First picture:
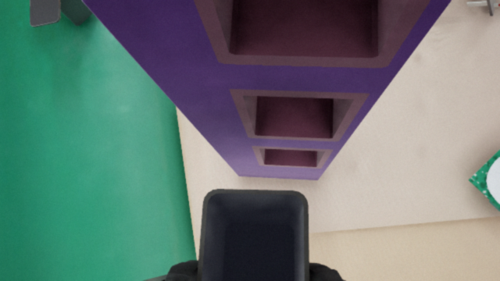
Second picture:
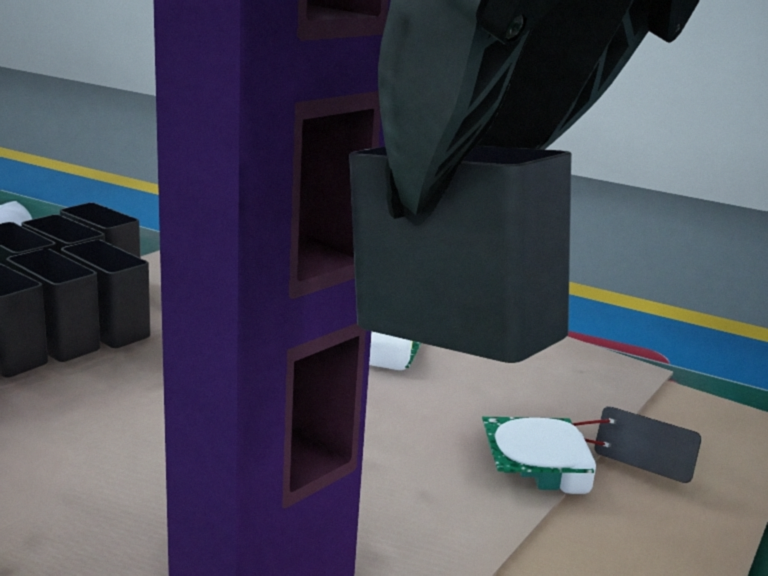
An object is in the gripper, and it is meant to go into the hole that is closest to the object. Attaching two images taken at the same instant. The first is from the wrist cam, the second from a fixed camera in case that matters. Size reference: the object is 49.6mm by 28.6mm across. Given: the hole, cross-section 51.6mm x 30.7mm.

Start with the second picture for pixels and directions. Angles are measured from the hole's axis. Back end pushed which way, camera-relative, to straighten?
Away from the camera.
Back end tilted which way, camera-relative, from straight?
Toward the camera.
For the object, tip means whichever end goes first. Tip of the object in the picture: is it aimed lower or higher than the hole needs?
lower
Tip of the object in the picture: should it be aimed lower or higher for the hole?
higher
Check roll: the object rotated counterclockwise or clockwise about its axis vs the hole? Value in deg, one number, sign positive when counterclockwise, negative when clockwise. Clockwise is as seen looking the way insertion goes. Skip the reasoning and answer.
-1
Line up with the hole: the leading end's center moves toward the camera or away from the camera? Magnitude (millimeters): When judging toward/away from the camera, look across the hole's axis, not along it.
Away, 9.3 mm
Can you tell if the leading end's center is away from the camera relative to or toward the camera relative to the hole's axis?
Toward
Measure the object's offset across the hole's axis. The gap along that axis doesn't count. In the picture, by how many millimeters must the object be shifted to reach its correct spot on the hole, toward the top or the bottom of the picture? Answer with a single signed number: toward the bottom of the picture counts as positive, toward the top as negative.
-6.1 mm
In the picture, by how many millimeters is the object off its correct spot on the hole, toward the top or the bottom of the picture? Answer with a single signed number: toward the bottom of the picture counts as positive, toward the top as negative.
+6.1 mm
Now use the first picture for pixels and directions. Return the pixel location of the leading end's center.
[258, 208]
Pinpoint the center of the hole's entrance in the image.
[295, 120]
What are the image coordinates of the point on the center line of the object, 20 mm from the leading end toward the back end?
[256, 271]
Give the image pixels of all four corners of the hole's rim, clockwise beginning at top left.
[242, 95], [354, 99], [332, 138], [255, 135]
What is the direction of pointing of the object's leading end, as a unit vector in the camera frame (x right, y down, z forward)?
[0.03, -0.93, 0.36]
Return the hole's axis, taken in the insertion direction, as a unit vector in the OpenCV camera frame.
[0.06, -0.98, 0.20]
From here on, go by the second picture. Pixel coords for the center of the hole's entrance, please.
[335, 195]
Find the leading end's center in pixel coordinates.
[381, 233]
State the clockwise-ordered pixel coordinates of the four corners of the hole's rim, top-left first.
[302, 119], [374, 108], [364, 260], [296, 282]
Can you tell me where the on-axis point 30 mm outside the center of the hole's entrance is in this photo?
[407, 220]
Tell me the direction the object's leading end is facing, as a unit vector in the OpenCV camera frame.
[-0.76, -0.15, 0.63]
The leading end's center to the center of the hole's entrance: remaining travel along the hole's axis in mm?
29.8 mm
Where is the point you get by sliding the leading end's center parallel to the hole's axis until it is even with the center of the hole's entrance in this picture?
[310, 206]
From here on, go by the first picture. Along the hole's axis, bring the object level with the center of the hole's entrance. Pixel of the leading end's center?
[263, 120]
